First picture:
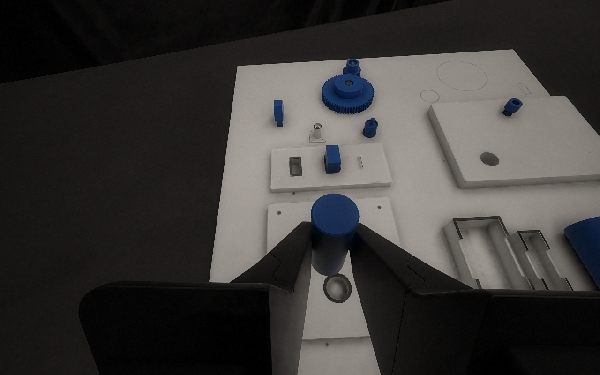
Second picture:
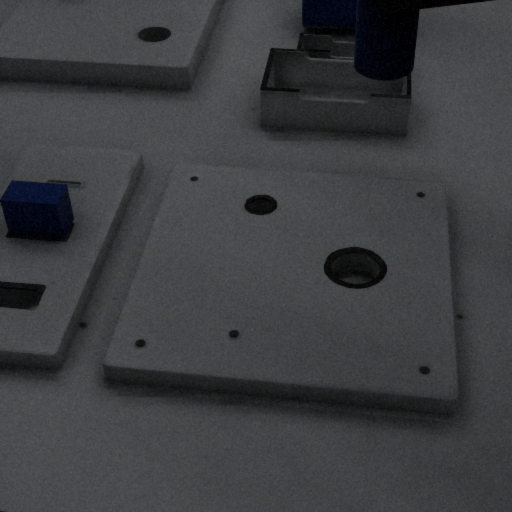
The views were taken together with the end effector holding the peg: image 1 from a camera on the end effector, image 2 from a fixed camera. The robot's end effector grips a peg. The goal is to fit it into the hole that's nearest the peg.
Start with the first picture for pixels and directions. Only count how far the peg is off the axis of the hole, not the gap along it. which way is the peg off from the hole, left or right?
left
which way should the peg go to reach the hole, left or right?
right
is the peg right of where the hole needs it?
no
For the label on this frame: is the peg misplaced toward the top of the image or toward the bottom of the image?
Bottom
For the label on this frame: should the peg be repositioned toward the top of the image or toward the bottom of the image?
Top
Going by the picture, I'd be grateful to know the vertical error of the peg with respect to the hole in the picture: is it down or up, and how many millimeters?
Down, 3.2 mm
